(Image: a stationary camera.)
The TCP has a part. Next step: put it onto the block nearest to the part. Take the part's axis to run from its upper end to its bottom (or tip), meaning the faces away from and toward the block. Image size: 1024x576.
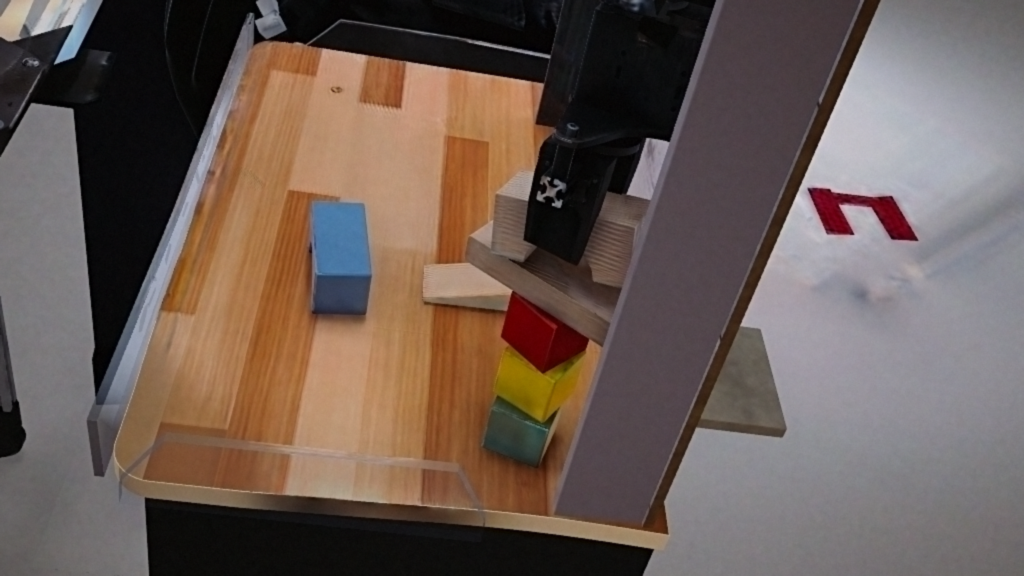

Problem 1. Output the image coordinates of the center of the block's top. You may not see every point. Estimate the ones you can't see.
(568, 271)
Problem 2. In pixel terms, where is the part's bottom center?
(568, 258)
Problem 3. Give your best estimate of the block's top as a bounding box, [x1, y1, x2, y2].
[467, 208, 673, 340]
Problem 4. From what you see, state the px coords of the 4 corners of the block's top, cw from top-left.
(467, 234), (506, 208), (673, 308), (638, 340)
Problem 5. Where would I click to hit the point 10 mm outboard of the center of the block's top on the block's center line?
(573, 253)
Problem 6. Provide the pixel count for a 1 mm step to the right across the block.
2.3
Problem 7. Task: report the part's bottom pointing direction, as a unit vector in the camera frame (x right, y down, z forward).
[-0.08, 0.87, 0.49]
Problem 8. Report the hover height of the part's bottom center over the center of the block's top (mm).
7.1 mm
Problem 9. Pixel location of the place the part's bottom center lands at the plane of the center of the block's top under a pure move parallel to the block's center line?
(564, 270)
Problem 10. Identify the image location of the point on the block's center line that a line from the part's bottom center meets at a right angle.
(572, 258)
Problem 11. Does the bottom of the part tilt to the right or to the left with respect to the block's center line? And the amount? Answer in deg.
Right, 7.7 deg
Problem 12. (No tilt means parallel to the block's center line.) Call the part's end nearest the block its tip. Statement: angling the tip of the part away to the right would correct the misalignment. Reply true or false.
false
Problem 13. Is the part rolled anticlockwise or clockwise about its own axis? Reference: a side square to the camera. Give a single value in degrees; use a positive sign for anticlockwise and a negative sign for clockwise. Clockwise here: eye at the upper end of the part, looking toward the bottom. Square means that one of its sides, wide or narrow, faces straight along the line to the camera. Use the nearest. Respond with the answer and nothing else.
-16.5
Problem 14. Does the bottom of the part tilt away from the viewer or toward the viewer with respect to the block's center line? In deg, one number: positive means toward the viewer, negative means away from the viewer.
9.5
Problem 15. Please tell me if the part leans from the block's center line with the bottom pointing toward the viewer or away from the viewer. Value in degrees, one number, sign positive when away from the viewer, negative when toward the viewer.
-9.5
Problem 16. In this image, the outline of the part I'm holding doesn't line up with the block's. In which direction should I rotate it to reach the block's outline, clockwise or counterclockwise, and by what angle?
Clockwise, 13.1°.
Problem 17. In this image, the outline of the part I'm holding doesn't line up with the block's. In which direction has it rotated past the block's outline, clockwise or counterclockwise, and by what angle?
Counterclockwise, 13.1°.
